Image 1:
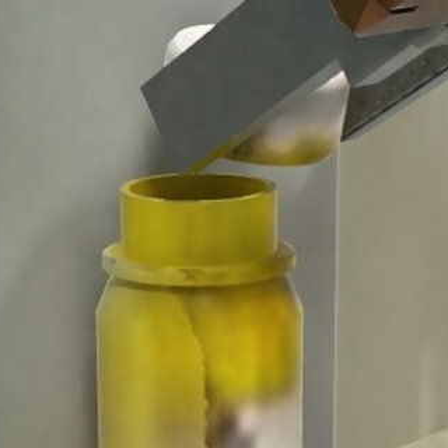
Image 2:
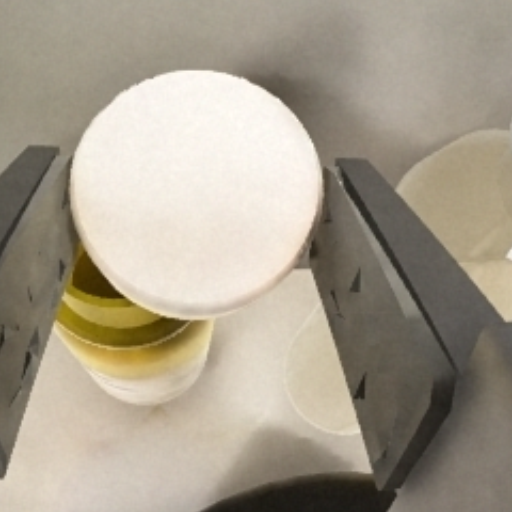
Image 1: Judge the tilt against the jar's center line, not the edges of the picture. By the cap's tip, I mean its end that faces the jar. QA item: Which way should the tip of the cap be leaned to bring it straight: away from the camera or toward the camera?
The tip should be leaned 9° toward the camera.
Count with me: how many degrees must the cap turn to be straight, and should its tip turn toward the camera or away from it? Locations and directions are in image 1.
9 degrees, toward the camera.
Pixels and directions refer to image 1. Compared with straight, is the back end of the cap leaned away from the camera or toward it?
Toward the camera
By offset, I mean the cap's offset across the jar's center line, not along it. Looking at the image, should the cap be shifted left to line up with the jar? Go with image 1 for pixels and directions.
Yes
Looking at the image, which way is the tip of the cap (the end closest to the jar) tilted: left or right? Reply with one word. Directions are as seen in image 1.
left
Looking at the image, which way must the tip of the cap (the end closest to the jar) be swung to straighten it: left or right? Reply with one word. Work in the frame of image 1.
right
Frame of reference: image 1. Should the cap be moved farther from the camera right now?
No
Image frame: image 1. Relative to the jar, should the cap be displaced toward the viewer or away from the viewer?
Toward the viewer
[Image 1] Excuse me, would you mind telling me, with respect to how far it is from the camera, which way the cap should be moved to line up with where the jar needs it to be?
Nearer the camera
